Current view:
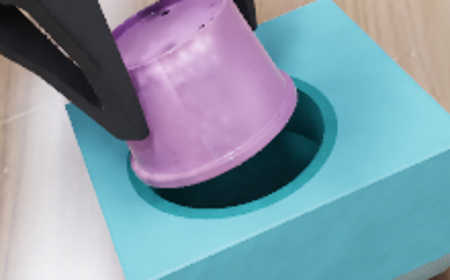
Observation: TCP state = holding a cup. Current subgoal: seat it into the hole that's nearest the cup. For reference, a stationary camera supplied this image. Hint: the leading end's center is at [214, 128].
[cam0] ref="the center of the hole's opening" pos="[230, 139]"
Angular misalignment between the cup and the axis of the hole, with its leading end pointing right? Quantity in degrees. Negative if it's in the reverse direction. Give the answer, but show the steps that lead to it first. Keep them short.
Leading end at [214, 128]
30 mm back along its center line: [173, 54]
If it were straight, that would be at [191, 56]
The difference has a component of 17.2 px left
At about 3.14 px/mm, that's 17.2 / 3.14 = 5.5 mm
Its rear end leans asin(5.5 / 30) = 11° that way, so its leading end points right
Answer: +11

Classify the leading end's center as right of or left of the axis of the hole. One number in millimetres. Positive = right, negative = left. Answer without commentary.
-3.8

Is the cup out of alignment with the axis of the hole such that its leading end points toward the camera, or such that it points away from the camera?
Toward

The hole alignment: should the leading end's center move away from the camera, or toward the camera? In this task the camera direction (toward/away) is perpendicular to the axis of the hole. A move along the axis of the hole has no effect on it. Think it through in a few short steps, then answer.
Leading end at [214, 128], hole at [230, 139]
Gap along the axis ≈ 10.5 mm
Pushed straight in, it lands at [222, 151]
Its miss has a component of 9.3 px toward the camera
Scale that way ≈ 1.88 px/mm
Offset = 9.3 / 1.88 = 4.9 mm
Answer: Away
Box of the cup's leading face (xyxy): [134, 74, 297, 188]
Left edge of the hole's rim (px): [139, 168]
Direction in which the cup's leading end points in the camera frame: [0.46, 0.82, 0.34]
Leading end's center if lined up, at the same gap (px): [222, 115]
